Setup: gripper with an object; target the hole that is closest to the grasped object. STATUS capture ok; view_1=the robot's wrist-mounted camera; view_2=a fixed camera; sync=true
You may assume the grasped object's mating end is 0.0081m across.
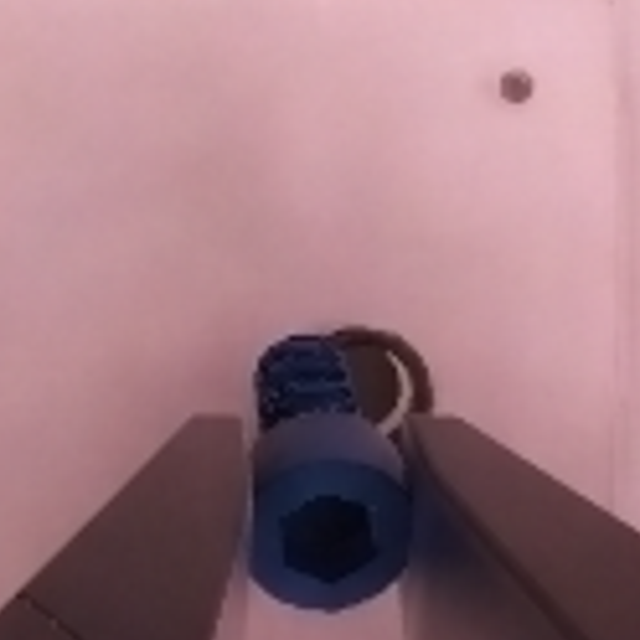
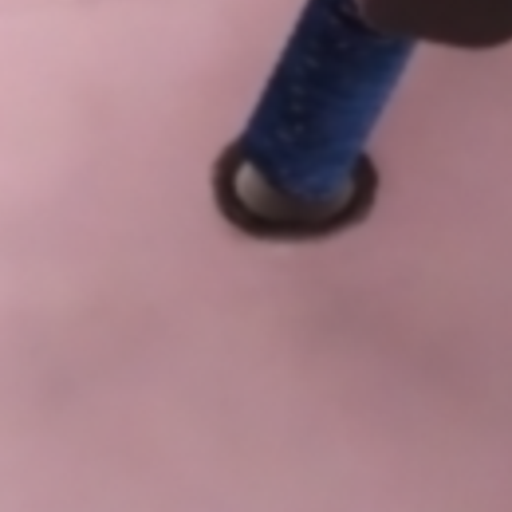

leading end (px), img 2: (290, 163)
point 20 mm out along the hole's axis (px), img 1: (385, 412)
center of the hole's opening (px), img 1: (363, 393)
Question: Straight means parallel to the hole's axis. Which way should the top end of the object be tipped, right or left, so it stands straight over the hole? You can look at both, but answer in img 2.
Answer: It should be tipped left.
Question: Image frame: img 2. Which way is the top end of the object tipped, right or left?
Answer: It's tipped right.
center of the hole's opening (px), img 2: (294, 181)
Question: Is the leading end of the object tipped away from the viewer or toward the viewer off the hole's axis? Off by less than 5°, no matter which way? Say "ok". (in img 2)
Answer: toward
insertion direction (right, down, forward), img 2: [0.04, 0.71, 0.70]
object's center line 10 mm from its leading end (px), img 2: (343, 58)
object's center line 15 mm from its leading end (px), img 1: (314, 453)
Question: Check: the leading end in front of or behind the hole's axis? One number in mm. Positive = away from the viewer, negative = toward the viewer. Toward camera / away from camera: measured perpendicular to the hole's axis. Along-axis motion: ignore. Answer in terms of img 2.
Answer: -6.7
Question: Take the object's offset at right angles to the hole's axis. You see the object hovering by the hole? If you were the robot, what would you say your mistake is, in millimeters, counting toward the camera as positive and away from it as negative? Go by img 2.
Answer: +6.7 mm
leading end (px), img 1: (300, 374)
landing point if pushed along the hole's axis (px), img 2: (285, 245)
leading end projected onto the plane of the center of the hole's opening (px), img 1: (296, 368)
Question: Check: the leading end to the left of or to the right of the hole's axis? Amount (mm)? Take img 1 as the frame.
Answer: 6.2 mm left
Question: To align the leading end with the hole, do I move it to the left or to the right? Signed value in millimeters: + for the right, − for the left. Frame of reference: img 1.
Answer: 6.2
